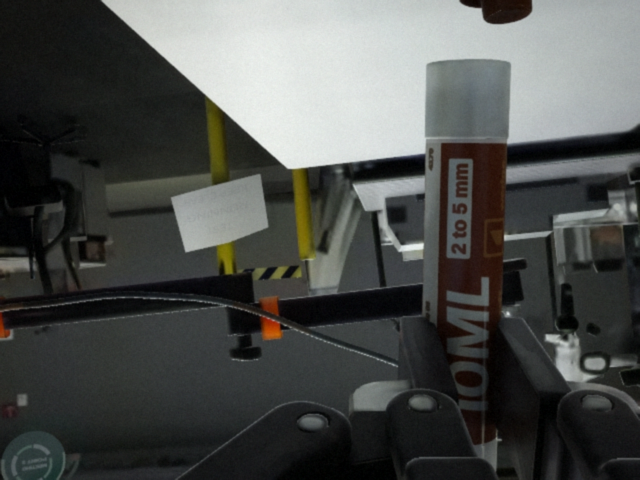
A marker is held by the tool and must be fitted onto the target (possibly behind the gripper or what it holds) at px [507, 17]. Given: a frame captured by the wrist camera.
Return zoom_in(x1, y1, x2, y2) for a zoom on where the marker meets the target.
zoom_in(320, 0, 640, 320)
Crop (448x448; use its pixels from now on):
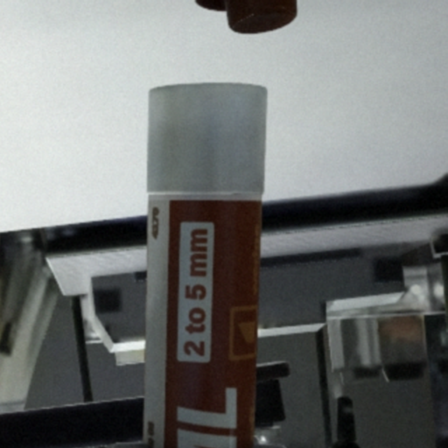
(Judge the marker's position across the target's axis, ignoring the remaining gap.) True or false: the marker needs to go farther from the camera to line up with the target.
False
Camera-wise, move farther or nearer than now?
Nearer
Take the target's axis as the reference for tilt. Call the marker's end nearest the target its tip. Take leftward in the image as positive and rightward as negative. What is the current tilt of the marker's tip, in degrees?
-8°
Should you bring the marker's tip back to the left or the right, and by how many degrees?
The left, 8°
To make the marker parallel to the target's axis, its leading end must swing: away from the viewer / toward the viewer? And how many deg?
8° away
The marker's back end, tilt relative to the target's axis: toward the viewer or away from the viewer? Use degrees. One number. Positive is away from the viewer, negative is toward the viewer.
8
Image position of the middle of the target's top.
(263, 23)
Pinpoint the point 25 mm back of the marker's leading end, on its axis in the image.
(202, 253)
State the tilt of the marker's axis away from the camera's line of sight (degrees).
84
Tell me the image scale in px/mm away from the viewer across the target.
2.1
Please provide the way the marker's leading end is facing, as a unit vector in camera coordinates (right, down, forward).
[0.00, -0.99, -0.12]
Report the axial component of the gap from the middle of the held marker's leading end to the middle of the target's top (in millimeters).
7.4
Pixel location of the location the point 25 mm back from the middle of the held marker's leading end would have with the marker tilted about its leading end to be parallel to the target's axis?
(225, 251)
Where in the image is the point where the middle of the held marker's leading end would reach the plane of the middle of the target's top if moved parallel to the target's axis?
(202, 41)
